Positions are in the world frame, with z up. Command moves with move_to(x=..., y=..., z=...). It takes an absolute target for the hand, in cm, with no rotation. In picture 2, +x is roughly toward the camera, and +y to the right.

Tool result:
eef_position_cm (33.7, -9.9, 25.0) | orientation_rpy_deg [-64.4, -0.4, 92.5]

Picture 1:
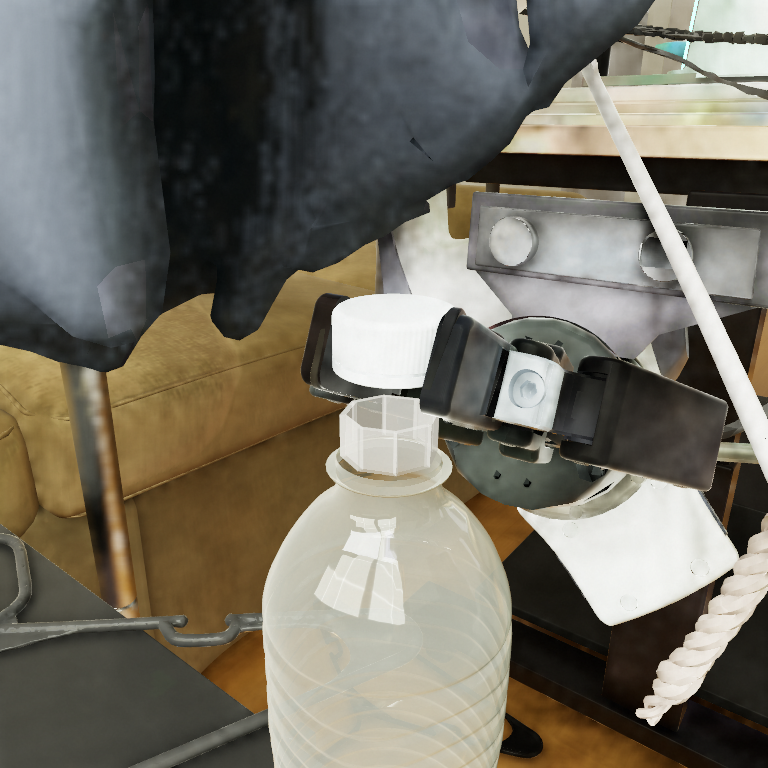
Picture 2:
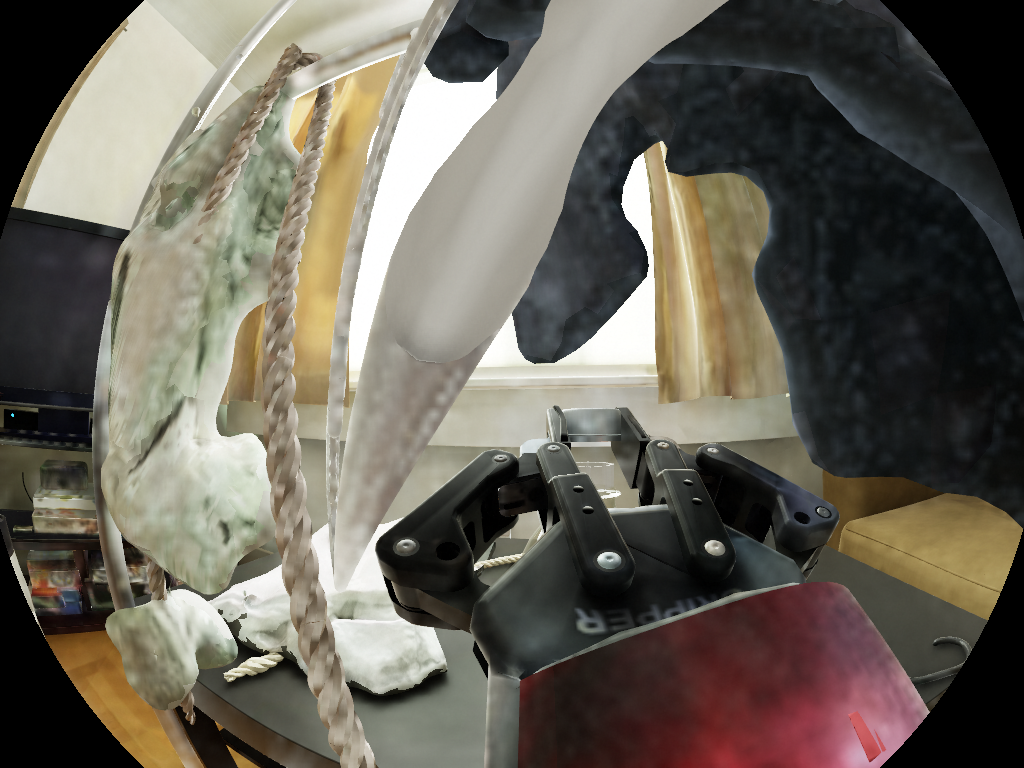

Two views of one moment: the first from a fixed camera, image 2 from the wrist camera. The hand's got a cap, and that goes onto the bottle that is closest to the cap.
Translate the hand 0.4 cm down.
move_to(x=33.7, y=-9.9, z=24.6)
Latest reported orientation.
[-64.4, -0.4, 92.5]
